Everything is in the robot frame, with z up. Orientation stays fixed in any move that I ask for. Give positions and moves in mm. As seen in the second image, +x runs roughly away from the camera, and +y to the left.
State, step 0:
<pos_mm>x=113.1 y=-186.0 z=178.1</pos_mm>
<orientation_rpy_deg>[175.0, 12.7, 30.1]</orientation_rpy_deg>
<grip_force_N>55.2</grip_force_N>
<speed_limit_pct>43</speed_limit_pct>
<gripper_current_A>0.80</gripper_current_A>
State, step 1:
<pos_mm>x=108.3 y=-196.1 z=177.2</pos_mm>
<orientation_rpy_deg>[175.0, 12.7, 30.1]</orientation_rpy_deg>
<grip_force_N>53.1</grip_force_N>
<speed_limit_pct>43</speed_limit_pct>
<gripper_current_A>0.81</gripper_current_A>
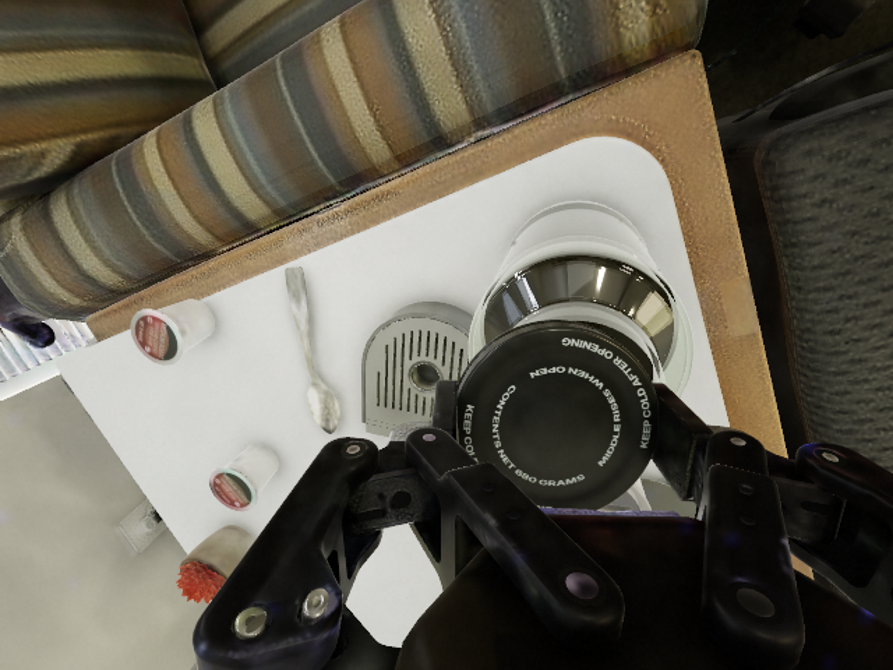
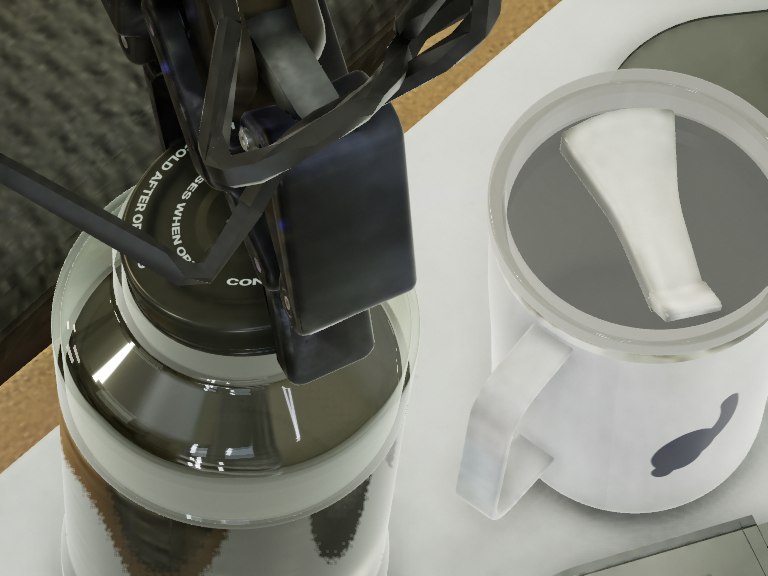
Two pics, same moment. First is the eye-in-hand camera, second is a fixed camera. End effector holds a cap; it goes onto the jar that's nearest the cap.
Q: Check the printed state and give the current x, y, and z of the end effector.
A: x=108.3 y=-196.1 z=177.2

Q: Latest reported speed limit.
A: 43%

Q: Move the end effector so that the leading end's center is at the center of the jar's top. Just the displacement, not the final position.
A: x=5.2 y=6.6 z=-12.2

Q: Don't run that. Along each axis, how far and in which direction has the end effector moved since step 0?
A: x=-4.8 y=-10.1 z=-0.9
